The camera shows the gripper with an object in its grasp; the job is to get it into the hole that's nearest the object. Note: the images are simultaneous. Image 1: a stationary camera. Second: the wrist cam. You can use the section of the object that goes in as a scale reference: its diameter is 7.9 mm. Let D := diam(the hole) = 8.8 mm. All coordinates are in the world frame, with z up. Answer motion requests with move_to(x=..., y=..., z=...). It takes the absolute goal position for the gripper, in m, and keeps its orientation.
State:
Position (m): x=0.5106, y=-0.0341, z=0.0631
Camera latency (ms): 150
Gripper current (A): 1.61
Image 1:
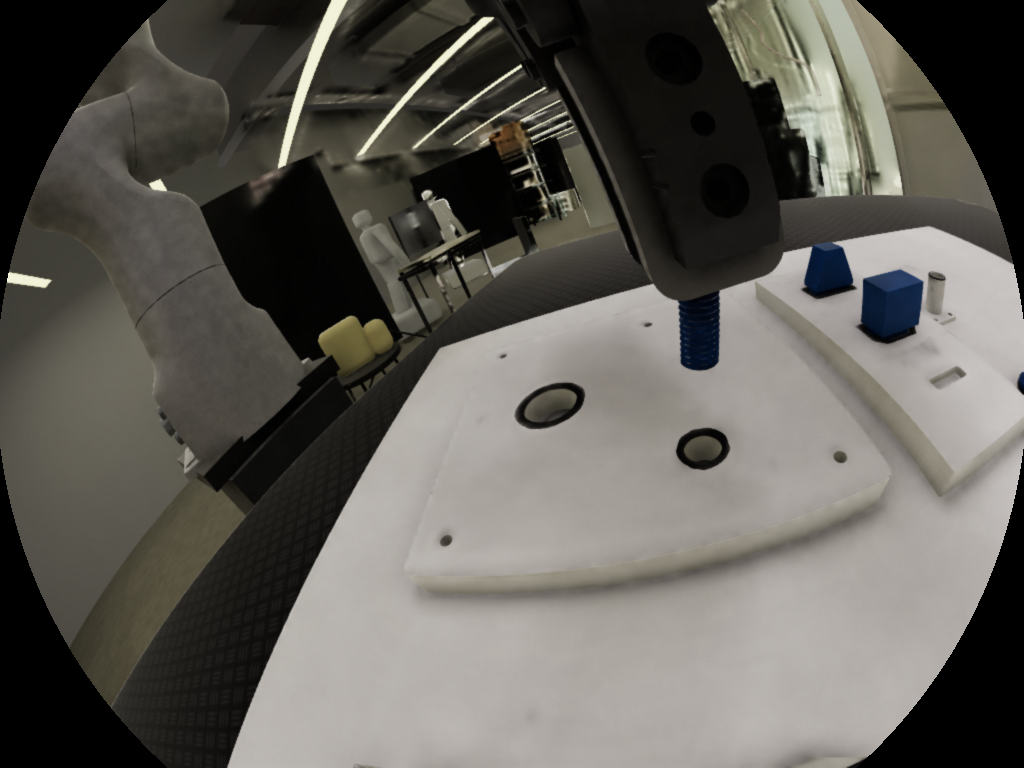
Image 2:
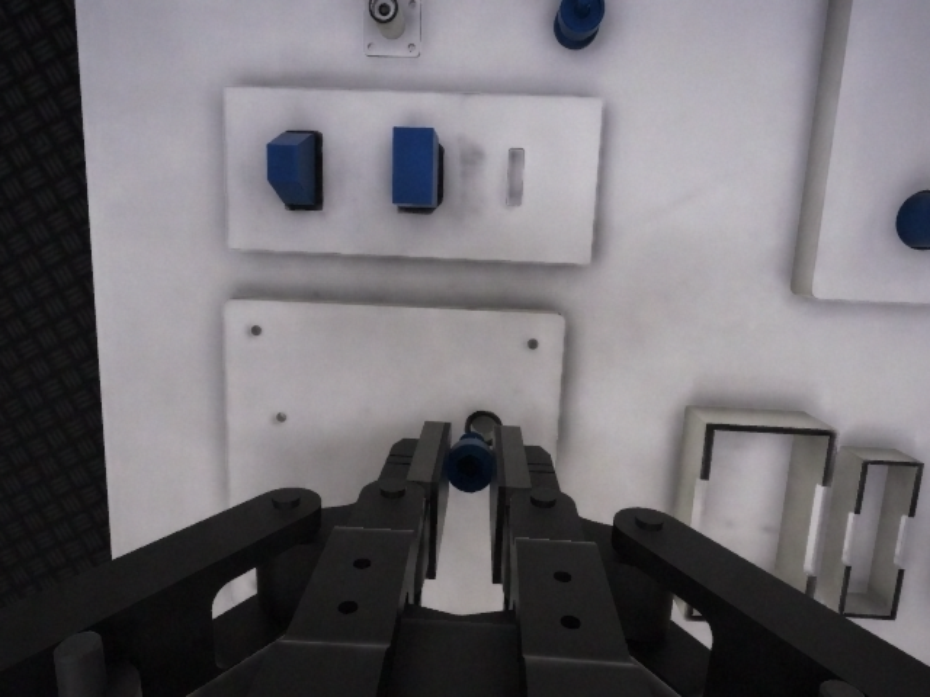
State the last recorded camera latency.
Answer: 150 ms

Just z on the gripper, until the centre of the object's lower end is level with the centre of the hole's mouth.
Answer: move_to(x=0.5106, y=-0.0341, z=0.0424)
